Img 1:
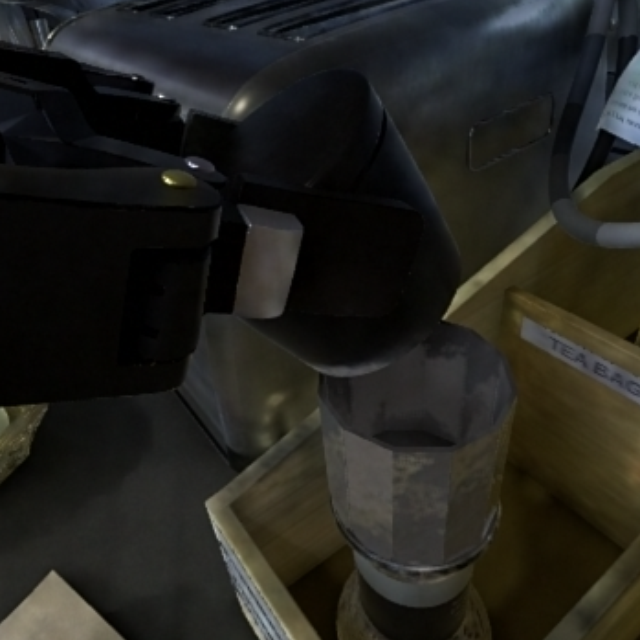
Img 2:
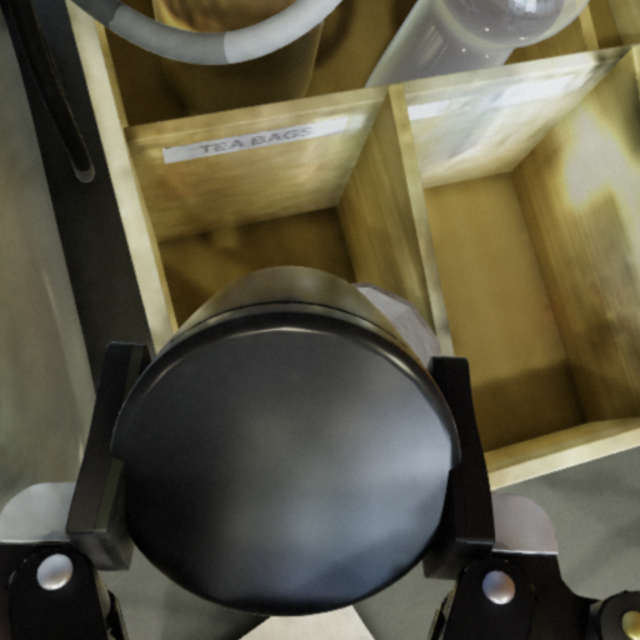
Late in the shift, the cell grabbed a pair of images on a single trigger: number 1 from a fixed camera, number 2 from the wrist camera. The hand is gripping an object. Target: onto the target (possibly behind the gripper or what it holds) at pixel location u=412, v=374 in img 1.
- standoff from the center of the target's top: 13 mm
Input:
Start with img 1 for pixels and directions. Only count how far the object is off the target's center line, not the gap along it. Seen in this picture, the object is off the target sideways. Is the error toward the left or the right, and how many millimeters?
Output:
Toward the left, 10 mm
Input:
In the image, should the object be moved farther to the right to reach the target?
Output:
Yes
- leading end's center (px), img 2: [290, 367]
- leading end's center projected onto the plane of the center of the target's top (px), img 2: [285, 374]
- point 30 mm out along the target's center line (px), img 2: [383, 352]
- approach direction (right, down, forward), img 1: [0.14, 0.80, 0.58]
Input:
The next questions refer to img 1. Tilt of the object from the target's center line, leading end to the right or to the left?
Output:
right
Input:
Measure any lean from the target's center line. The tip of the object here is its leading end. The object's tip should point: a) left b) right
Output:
a
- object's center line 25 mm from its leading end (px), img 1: [321, 237]
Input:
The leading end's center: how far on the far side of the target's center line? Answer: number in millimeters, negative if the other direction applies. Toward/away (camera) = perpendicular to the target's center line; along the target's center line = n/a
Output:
16
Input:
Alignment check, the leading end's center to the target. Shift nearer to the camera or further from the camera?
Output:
nearer
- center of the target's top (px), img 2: [356, 371]
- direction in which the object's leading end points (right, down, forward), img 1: [0.62, 0.59, 0.52]
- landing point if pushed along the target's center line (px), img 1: [375, 333]
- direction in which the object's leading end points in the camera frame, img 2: [-0.06, -0.37, 0.93]
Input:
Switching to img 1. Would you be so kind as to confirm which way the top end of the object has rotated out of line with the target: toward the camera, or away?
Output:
Toward
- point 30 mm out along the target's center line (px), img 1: [414, 277]
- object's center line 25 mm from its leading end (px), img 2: [290, 412]
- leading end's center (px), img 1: [374, 297]
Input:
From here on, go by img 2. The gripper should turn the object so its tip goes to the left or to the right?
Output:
So the tip goes to the left.
